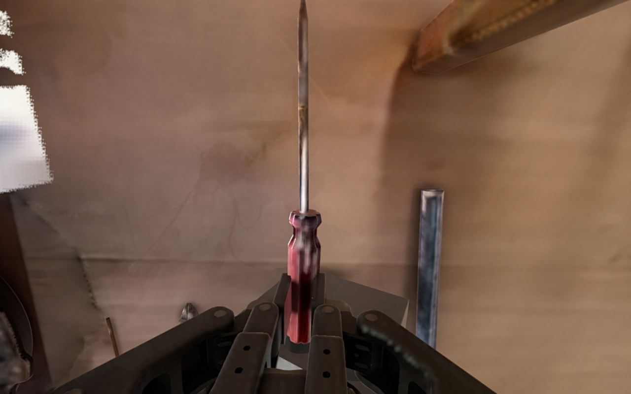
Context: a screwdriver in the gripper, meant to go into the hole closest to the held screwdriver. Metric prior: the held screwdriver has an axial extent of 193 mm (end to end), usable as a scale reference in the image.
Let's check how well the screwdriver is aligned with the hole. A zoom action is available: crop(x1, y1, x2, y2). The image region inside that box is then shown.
crop(190, 214, 370, 394)
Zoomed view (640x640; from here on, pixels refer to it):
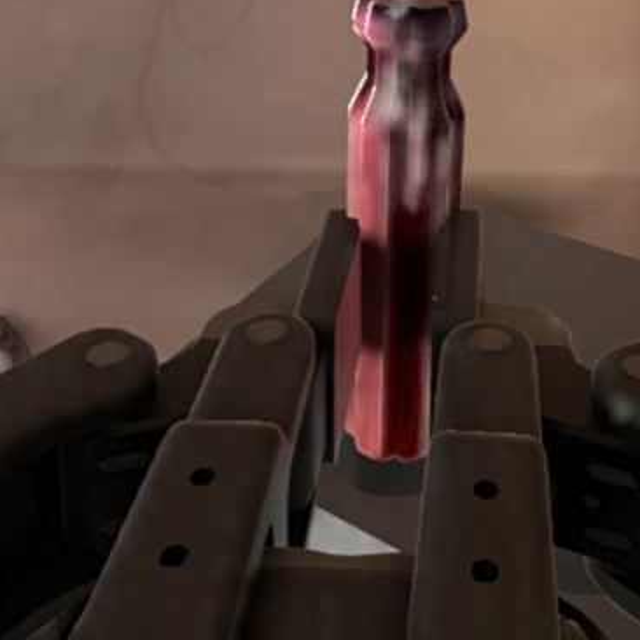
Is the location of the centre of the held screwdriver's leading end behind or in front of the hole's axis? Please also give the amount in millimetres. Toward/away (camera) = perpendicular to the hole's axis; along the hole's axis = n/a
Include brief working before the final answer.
Leading end at (396, 432), hole at (394, 446)
Gap along the axis ≈ 4.8 mm
Pushed straight in, it lands at (396, 453)
Its miss has a component of 8.0 px toward the viewer
Scale that way ≈ 4.3 px/mm
Offset = 8.0 / 4.3 = 1.9 mm
=> 1.9 mm in front
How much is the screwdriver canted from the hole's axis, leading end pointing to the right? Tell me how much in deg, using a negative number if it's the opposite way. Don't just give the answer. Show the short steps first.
Leading end at (396, 432)
50 mm back along its center line: (402, 184)
If it were straight, that would be at (398, 187)
The difference has a component of 4.2 px to the right
At about 5.86 px/mm, that's 4.2 / 5.86 = 0.7 mm
Its rear end leans asin(0.7 / 50) = 1° that way, so its leading end points to the left
=> -1
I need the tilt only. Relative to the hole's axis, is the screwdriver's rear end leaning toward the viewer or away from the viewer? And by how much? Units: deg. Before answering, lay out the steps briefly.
If it were straight, the screwdriver would be seen about 47° from end-on
It's seen about 48° from end-on
Its rear end leans 48 - 47 = 1° away from the viewer, so its leading end points toward the viewer
=> 1° away
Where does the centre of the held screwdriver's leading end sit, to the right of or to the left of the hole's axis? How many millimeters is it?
0.4 mm right
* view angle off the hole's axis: 46°
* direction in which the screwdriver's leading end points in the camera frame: [-0.03, 0.97, 0.23]
